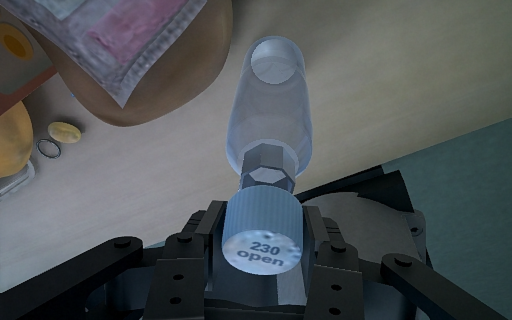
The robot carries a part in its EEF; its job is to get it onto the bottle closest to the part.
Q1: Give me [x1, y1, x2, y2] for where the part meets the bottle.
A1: [200, 110, 370, 280]
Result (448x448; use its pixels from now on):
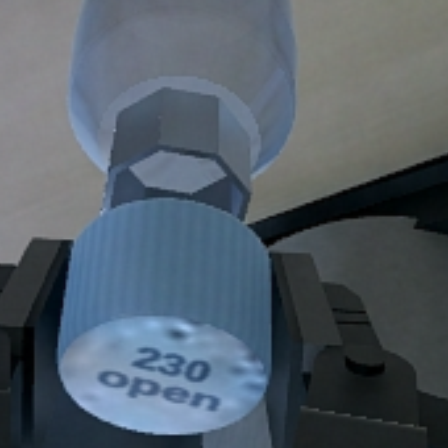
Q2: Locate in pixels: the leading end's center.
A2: (170, 266)
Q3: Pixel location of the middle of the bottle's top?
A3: (175, 205)
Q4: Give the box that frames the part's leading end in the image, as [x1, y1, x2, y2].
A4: [70, 195, 271, 327]
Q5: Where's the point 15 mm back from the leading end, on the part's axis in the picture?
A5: (165, 339)
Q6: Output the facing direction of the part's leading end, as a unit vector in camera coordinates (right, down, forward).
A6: [0.07, -0.66, 0.75]
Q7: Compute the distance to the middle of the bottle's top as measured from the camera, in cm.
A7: 17.4 cm
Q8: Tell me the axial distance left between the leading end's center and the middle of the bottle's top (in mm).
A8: 18.1
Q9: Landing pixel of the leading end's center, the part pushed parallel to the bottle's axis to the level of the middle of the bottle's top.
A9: (174, 196)
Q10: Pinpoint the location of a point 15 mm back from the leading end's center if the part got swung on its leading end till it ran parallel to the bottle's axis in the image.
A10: (166, 334)
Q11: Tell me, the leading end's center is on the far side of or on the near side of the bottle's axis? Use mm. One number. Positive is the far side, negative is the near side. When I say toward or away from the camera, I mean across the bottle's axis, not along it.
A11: -2.0
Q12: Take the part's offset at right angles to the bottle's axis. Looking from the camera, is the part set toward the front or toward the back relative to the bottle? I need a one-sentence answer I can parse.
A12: It is set toward the front.
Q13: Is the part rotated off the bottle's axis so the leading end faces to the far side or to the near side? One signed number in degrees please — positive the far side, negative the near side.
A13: -6
